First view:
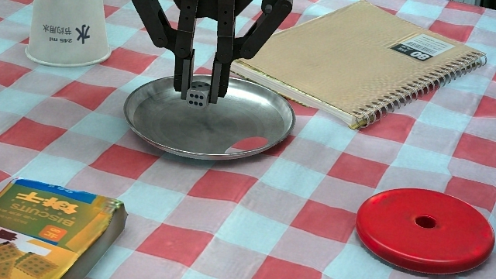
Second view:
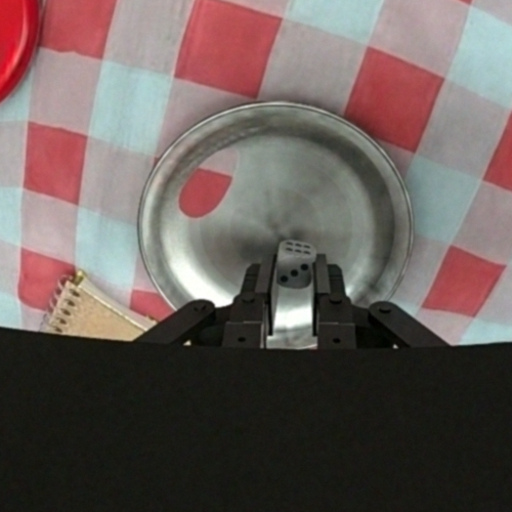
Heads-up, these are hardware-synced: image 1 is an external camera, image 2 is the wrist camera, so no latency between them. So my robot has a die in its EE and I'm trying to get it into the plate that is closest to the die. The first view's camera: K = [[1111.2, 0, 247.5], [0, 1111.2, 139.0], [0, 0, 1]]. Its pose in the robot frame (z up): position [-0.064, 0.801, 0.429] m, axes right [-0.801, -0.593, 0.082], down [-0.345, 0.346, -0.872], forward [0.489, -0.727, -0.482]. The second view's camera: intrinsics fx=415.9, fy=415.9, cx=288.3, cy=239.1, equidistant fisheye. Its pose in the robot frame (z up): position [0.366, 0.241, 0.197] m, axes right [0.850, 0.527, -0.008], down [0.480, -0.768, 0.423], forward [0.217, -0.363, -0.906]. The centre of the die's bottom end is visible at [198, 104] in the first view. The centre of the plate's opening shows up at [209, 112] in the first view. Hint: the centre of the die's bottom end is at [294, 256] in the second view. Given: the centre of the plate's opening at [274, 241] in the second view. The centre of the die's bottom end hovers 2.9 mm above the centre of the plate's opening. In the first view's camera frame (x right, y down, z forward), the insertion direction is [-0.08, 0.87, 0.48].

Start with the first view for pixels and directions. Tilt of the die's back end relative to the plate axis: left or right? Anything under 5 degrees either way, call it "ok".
ok

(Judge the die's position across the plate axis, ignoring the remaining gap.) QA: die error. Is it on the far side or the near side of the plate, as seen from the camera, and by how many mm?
Far side, 7.2 mm
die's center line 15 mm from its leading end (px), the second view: [294, 271]
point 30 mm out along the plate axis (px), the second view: [271, 272]
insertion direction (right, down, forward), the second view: [0.01, -0.42, 0.91]
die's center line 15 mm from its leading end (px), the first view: [200, 88]
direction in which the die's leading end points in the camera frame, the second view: [0.03, -0.42, 0.91]
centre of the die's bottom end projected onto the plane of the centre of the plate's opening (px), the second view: [294, 253]

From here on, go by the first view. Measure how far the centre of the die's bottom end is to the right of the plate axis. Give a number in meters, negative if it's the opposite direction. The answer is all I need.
-0.0095
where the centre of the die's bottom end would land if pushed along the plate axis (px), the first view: [198, 108]
